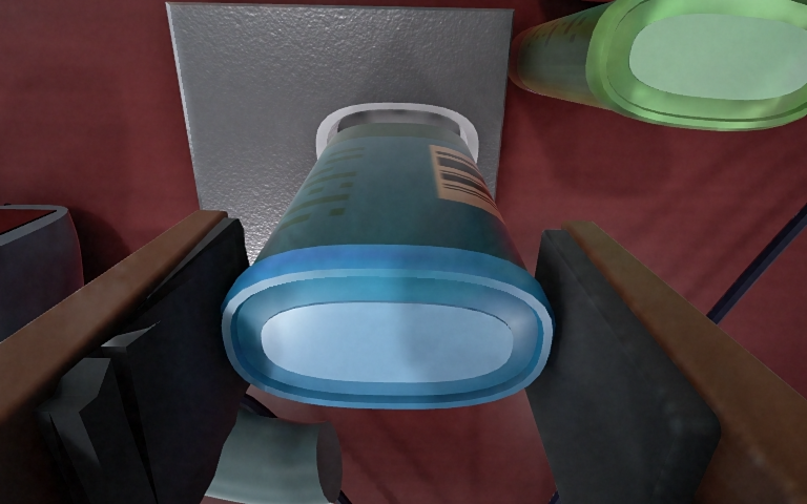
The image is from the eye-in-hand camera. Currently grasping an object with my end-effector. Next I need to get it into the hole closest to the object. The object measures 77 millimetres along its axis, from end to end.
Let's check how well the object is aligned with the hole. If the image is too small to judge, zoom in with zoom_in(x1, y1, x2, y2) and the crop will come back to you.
zoom_in(210, 0, 640, 430)
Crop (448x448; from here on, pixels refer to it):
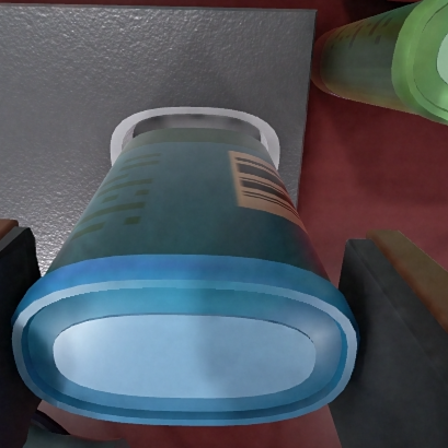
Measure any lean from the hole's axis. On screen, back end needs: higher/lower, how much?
Higher, 4°
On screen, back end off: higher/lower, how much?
Lower, 4°
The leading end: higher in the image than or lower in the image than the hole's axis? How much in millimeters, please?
1.8 mm lower
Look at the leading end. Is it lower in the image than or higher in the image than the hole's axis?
lower
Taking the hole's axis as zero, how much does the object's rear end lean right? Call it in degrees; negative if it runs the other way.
1
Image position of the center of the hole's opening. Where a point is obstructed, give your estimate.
[194, 156]
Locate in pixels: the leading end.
[195, 168]
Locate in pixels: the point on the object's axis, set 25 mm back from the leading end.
[193, 201]
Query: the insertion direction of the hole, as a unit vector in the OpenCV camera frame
[0.02, -0.39, 0.92]
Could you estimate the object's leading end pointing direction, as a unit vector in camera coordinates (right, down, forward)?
[0.00, -0.46, 0.89]
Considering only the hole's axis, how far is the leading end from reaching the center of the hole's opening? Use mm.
Can't tell exactly from nearly end-on: probably 1 to 15 mm. A side view would help.
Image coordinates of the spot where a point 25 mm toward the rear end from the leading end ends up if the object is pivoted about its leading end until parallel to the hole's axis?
[192, 193]
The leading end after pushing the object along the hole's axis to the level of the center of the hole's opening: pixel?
[196, 162]
